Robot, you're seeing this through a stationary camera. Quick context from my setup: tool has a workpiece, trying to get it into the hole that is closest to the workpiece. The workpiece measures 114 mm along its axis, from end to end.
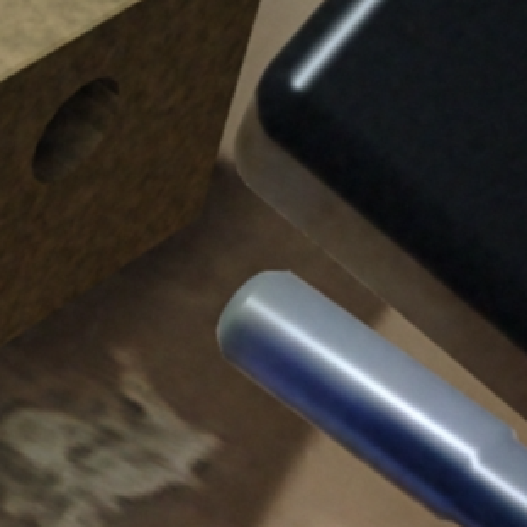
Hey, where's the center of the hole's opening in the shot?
(75,130)
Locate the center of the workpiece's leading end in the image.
(244,306)
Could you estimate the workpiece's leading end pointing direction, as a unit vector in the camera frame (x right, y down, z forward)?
[-0.73, -0.56, 0.39]
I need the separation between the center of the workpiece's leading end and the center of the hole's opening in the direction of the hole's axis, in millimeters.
26.5
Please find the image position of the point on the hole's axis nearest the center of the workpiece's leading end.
(249,255)
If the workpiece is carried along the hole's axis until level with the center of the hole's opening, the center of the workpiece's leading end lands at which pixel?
(73,182)
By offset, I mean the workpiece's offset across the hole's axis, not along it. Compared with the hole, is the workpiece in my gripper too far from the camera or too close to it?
It's too far from the camera.
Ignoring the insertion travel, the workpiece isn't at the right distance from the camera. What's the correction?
Bring it closer to the camera.
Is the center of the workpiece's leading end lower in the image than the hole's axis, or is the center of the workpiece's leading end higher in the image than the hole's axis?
lower
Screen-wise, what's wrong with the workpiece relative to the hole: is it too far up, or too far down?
It's too far down on the screen.
